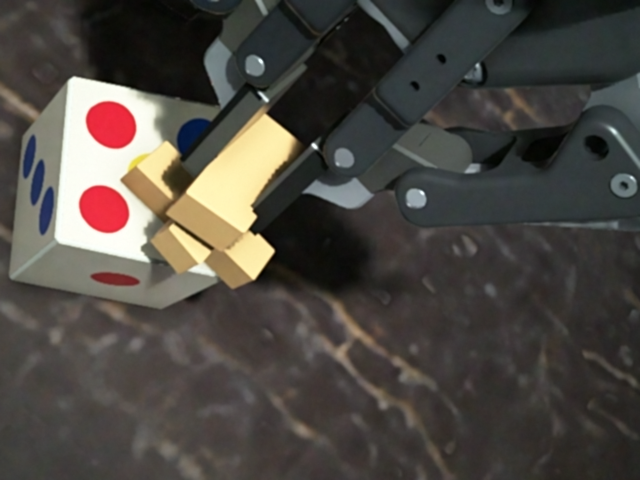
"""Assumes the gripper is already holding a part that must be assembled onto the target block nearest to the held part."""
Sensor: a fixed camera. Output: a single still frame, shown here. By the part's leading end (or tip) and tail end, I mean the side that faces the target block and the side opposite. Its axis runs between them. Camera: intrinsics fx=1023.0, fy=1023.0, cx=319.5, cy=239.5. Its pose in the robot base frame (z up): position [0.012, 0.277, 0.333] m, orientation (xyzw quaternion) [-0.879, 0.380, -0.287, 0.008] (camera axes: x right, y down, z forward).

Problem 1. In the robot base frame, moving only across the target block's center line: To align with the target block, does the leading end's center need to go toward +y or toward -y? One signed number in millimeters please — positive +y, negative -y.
-2.2
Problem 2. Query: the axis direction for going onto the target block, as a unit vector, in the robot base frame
[0.00, 0.00, -1.00]
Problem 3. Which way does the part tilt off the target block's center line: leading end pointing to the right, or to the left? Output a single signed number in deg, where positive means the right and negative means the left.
1
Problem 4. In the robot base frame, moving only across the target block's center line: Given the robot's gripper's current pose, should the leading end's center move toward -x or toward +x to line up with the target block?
+x
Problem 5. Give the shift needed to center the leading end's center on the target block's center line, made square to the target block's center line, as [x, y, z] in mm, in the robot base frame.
[1.3, -2.2, 0.0]
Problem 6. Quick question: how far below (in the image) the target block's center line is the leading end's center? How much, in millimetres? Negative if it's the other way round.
-0.4
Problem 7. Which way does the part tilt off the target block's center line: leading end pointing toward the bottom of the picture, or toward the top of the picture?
down
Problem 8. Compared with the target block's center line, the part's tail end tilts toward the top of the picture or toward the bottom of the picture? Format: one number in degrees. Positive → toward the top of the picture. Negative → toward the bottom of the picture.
7
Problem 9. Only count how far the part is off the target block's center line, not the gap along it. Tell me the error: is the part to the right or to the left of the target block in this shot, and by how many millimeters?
To the left, 2.5 millimeters
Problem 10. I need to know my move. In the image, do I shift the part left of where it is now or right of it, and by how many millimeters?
Right of it, 2.5 mm
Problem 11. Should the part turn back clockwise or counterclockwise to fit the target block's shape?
clockwise
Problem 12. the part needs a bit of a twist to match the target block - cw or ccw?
cw
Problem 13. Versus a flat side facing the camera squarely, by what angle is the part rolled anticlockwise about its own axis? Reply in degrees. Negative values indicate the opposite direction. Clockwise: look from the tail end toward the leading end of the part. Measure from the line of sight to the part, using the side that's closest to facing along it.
7
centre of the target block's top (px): [230, 196]
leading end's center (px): [226, 191]
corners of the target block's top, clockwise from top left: [257, 133], [289, 166], [201, 264], [166, 229]
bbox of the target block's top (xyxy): [166, 133, 289, 264]
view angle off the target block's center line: 30 degrees
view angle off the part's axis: 35 degrees
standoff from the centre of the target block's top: 2.8 mm
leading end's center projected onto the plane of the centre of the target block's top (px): [222, 193]
